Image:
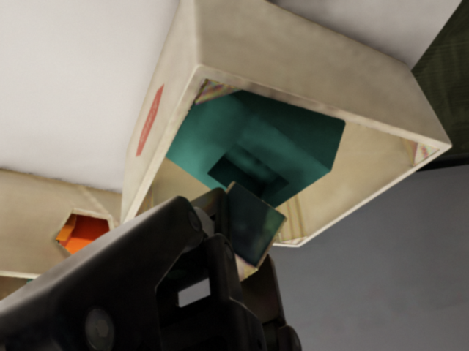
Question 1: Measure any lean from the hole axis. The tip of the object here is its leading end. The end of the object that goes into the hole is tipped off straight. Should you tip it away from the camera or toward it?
away

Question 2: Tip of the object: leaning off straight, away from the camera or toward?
Toward

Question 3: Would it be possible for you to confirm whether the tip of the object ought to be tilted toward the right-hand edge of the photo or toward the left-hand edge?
It ought to be tilted toward the left-hand edge.

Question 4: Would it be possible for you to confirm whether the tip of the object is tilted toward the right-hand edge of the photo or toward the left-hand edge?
It is tilted toward the right-hand edge.

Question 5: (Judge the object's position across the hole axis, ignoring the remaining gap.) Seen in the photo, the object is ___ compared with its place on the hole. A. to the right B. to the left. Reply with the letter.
A

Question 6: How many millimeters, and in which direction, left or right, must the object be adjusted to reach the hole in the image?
9.5 mm, left

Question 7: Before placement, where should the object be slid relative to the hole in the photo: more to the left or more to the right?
It should be slid more to the left.

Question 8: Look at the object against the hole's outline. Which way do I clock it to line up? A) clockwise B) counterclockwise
A

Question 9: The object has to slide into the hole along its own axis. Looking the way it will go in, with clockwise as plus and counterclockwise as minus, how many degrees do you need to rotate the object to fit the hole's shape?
+11.1°

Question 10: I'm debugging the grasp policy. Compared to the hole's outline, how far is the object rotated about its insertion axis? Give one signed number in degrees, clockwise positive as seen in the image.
-11.1°

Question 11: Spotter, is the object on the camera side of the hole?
No
